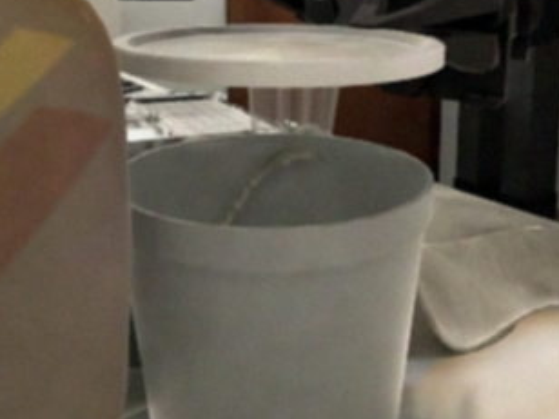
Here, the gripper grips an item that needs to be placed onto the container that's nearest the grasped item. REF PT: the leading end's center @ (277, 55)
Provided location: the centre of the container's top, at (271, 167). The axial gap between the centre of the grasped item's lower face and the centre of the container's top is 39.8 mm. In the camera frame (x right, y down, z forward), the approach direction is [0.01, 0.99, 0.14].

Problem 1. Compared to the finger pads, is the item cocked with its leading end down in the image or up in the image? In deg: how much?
down, 86 degrees
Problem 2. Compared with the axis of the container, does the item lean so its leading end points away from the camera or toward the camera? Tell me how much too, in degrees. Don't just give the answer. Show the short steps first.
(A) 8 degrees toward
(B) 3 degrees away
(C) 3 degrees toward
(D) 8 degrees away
If it were straight, the item would be seen about 85° from end-on
It's seen about 82° from end-on
Its upper end leans 85 - 82 = 3° toward the camera, so its leading end points away from the camera
=> B
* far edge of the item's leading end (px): (276, 38)
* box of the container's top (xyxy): [109, 133, 433, 229]
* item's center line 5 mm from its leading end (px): (277, 42)
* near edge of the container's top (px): (271, 230)
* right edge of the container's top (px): (428, 166)
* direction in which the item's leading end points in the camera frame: [0.00, 0.98, 0.20]
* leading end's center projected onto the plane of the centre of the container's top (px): (278, 159)
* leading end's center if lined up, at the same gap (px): (271, 58)
